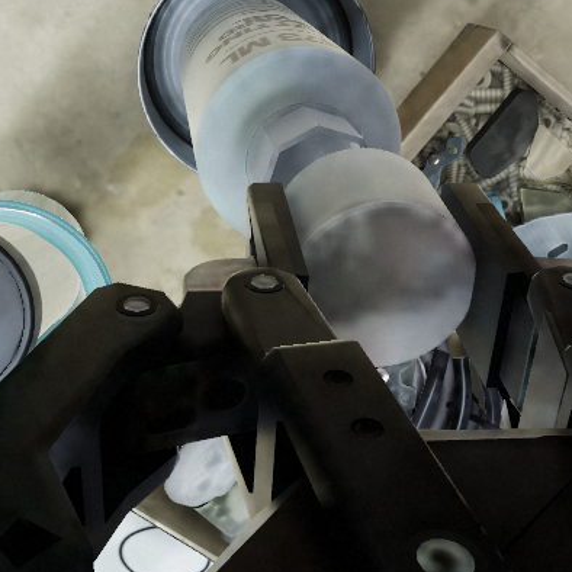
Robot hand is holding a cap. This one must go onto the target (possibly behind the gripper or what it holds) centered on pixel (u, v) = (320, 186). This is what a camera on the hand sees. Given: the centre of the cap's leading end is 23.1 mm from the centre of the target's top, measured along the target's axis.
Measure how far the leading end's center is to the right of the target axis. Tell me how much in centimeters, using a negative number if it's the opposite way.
0.27

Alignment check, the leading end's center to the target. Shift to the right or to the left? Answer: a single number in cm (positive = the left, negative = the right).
0.27
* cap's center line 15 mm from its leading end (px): (370, 261)
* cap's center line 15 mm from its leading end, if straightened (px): (373, 253)

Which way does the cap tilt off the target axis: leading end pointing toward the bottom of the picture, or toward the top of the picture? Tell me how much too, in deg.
6° up

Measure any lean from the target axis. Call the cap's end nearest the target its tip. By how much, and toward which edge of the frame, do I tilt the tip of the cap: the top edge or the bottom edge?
6° toward the bottom edge
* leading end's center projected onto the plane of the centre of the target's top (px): (332, 190)
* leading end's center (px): (355, 225)

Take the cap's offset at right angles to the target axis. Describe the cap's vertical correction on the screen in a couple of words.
Move it up

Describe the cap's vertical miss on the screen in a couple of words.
Too far down
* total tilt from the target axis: 6°
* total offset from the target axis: 0.28 cm
